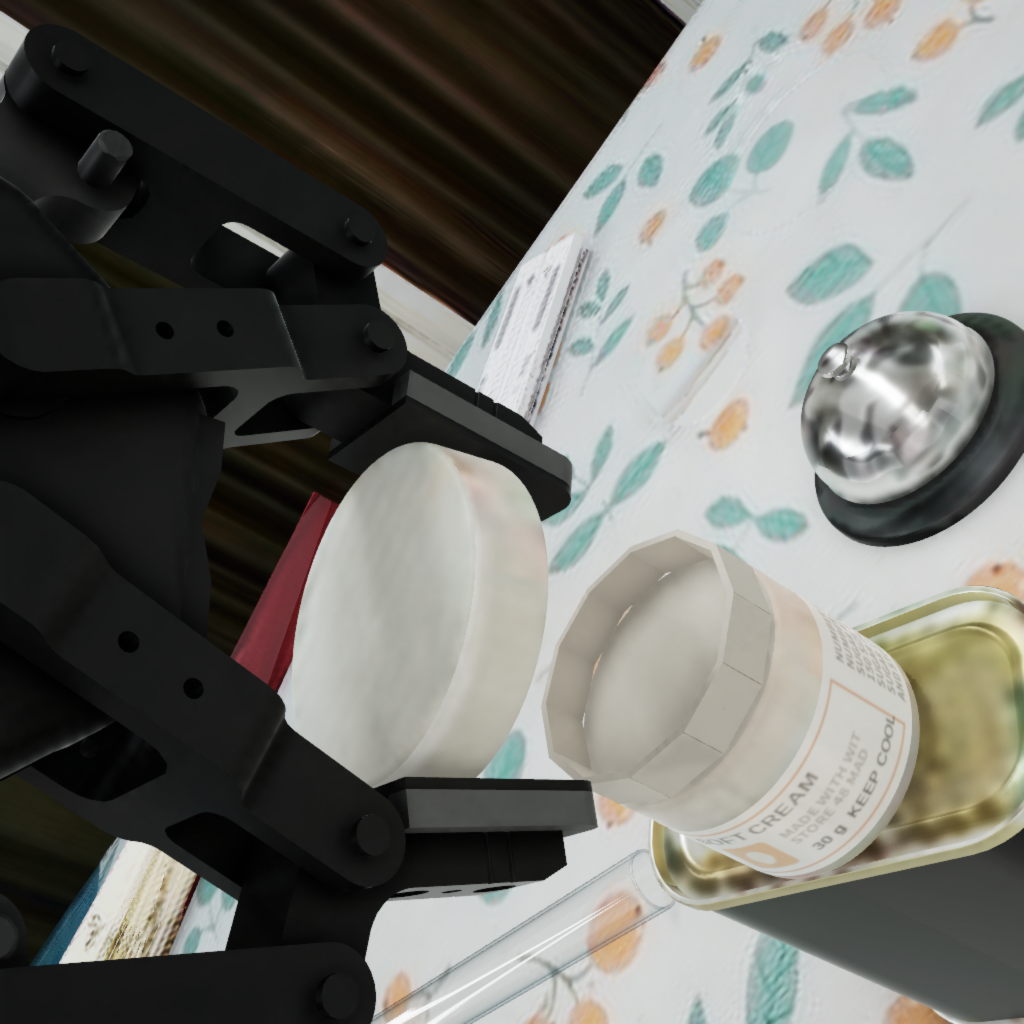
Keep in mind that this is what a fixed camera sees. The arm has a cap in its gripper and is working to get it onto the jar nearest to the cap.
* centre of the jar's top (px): x=630, y=652
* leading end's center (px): x=442, y=628
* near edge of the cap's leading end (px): x=534, y=677
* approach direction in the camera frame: [0.78, 0.46, 0.43]
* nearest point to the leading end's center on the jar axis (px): x=464, y=561
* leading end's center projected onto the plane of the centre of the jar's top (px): x=614, y=716
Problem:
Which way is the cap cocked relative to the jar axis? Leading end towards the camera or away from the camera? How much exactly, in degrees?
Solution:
7 degrees away
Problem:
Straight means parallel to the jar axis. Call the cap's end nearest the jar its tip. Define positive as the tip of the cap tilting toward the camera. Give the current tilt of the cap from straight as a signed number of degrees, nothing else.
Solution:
-7
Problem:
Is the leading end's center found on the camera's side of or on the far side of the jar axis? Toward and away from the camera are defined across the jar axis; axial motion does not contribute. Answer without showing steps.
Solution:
camera's side
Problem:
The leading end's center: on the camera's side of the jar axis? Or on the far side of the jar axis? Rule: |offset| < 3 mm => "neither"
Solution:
camera's side
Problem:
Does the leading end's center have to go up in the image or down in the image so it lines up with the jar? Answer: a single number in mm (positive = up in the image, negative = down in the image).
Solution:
11.0
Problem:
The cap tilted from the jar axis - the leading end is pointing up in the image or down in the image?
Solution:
up
